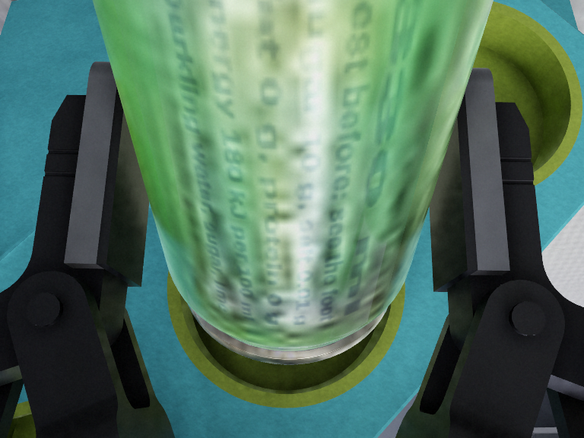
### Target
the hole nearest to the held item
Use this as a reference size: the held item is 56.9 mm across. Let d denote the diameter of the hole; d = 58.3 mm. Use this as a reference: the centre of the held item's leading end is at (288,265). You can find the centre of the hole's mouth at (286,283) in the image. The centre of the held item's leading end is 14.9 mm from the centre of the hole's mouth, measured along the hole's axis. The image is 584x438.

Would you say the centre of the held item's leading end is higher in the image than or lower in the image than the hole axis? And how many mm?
2.4 mm higher

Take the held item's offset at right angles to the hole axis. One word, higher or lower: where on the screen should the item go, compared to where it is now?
lower

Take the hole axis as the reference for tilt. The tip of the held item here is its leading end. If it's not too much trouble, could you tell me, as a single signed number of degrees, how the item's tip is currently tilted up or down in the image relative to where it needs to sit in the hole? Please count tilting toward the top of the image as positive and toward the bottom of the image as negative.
-25°

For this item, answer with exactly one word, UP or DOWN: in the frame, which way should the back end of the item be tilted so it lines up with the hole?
DOWN

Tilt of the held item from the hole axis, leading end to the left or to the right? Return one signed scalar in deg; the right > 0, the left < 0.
0

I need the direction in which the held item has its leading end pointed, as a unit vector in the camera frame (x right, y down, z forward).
[-0.01, 0.62, 0.78]

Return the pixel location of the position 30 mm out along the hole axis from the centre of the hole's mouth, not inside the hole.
(288,266)

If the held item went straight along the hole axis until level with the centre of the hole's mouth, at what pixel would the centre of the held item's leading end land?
(287,274)

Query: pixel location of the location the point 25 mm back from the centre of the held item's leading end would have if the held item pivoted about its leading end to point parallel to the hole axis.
(290,246)
